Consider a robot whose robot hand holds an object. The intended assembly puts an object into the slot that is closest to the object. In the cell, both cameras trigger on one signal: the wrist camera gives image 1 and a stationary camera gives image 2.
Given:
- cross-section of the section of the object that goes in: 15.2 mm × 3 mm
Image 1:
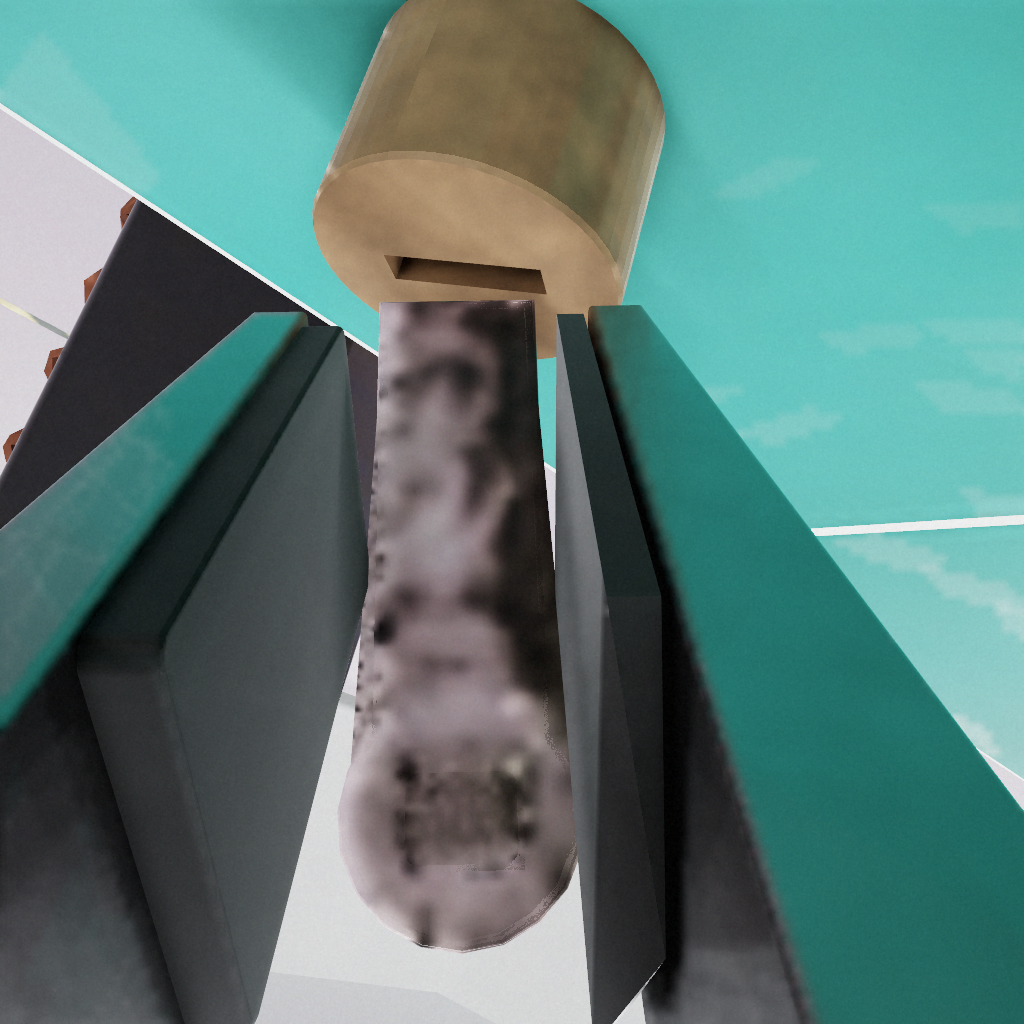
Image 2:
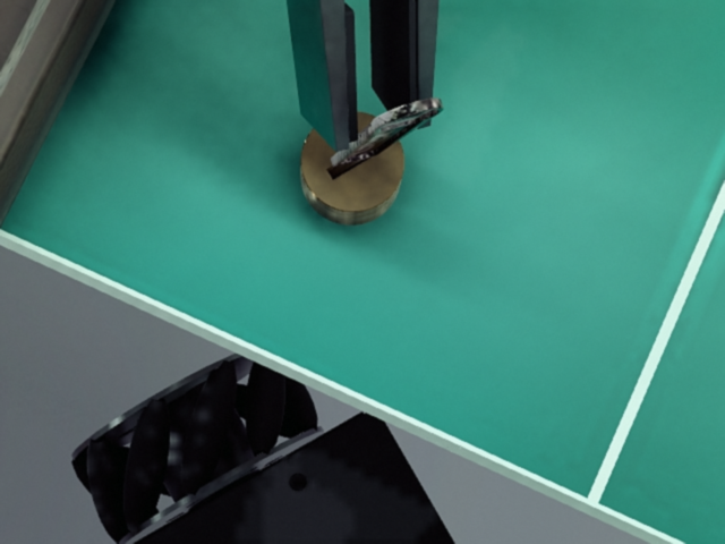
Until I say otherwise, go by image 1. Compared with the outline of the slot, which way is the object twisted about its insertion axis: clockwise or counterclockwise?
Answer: It's twisted clockwise.
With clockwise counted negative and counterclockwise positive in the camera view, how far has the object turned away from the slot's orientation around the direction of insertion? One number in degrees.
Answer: -12.8°
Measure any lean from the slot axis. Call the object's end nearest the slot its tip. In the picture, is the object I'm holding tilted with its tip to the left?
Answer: Yes
